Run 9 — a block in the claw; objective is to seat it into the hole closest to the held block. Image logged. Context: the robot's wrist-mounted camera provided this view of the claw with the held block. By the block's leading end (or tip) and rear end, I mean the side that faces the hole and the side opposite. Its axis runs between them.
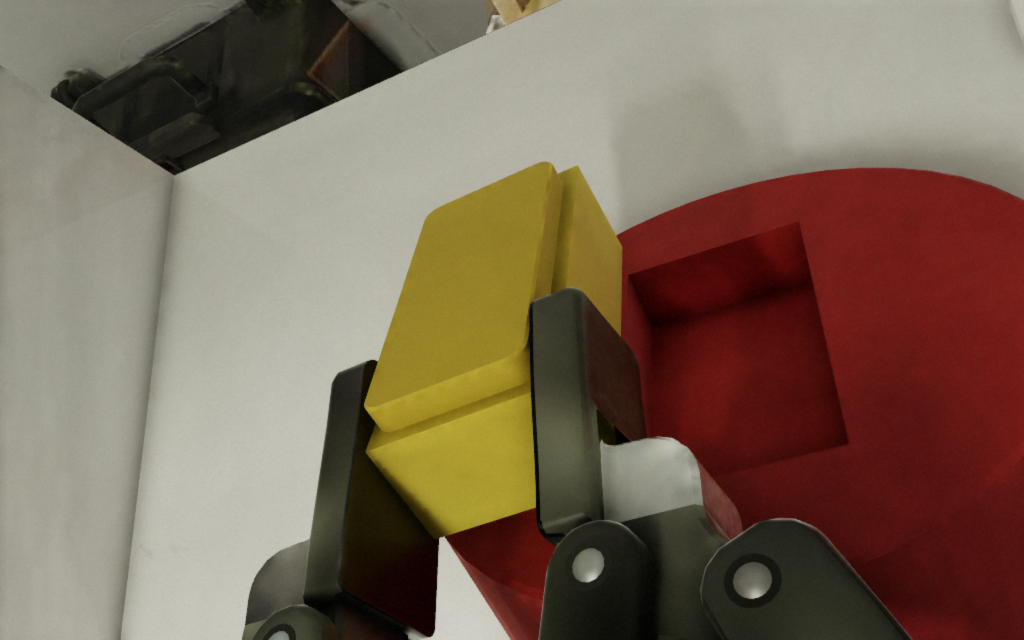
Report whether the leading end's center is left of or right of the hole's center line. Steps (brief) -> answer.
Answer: Leading end at (535, 377), hole at (718, 344)
Gap along the axis ≈ 13.6 mm
Pushed straight in, it lands at (566, 435)
Its miss has a component of 176.4 px left
Scale that way ≈ 5.65 px/mm
Offset = 176.4 / 5.65 = 31.2 mm
Final answer: Left

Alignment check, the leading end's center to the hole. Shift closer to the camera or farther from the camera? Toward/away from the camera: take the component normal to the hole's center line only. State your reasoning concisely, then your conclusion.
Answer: Leading end at (535, 377), hole at (718, 344)
Gap along the axis ≈ 13.6 mm
Pushed straight in, it lands at (566, 435)
Its miss has a component of 20.8 px closer to the camera
Scale that way ≈ 3.21 px/mm
Offset = 20.8 / 3.21 = 6.5 mm
Final answer: Farther

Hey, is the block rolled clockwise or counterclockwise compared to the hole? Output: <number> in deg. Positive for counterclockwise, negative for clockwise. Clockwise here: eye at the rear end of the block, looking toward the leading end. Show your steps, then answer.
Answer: Across its leading end, its midline runs from (455, 406) to (620, 346)
Matched to the hole, that would run from (456, 405) to (620, 347)
So it's rolled about 1° counterclockwise
Final answer: +1

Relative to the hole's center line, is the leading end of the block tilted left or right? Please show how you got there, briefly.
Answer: Leading end at (535, 377)
20 mm back along its center line: (478, 288)
If it were straight, that would be at (486, 283)
The difference has a component of 9.1 px left
At about 6.18 px/mm, that's 9.1 / 6.18 = 1.5 mm
Its rear end leans asin(1.5 / 20) = 4° that way, so its leading end points right
Final answer: Right

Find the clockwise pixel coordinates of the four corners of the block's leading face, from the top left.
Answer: (478, 304), (622, 246), (618, 481), (426, 542)

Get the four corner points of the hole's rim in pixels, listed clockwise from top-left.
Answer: (628, 274), (799, 221), (849, 444), (615, 500)

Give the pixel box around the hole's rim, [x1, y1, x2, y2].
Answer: [615, 221, 849, 500]

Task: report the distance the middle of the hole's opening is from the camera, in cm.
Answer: 19.0 cm

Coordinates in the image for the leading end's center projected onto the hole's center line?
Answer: (693, 283)
